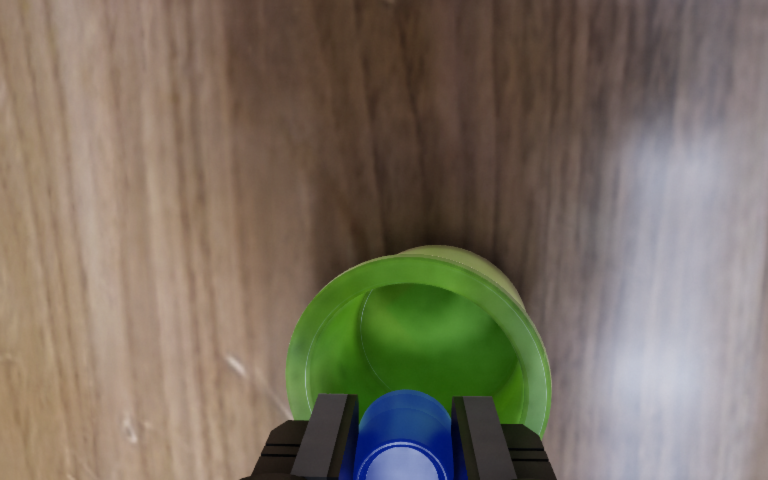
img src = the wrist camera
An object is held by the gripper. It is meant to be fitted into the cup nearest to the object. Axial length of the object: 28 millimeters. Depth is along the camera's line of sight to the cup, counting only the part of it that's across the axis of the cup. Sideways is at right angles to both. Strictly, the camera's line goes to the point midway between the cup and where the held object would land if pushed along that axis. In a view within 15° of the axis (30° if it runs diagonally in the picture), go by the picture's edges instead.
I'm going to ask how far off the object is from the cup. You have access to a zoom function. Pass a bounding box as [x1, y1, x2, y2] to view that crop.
[220, 90, 610, 480]
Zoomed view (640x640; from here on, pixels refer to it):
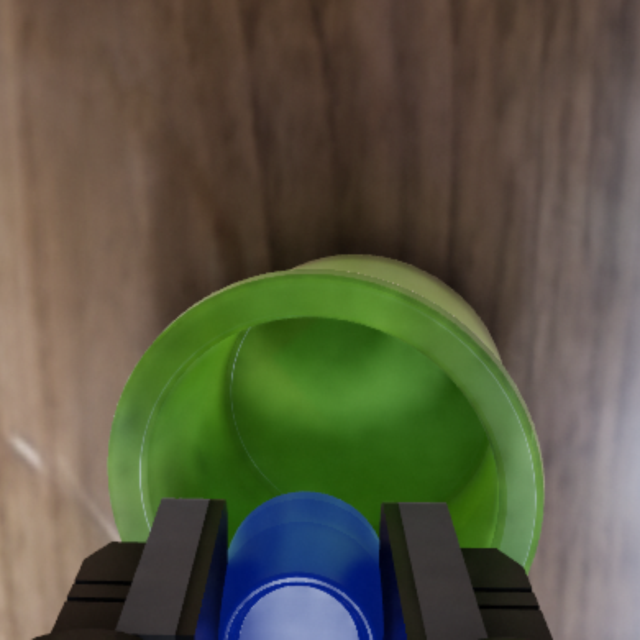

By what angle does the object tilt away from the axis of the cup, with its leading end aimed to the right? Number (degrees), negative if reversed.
-4.7

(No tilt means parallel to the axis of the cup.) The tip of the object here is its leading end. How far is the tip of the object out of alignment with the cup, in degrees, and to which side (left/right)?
4.7 degrees, left

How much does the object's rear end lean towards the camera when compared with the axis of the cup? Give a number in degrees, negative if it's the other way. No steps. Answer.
11.9

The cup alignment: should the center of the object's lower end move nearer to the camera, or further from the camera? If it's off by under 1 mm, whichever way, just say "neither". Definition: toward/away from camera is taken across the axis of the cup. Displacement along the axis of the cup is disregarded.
Nearer

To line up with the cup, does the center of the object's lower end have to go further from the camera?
No

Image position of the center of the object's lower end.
[306, 568]

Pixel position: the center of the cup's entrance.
[317, 490]

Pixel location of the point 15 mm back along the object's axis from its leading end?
[302, 610]

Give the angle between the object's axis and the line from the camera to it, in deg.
16.6

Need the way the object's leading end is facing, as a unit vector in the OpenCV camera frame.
[0.05, -0.07, 1.00]

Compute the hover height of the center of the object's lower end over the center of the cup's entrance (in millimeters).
2.6

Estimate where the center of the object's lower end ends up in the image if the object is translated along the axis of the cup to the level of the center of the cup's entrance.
[309, 559]

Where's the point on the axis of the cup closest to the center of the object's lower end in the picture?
[314, 499]

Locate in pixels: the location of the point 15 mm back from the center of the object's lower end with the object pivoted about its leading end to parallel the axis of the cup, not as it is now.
[280, 630]
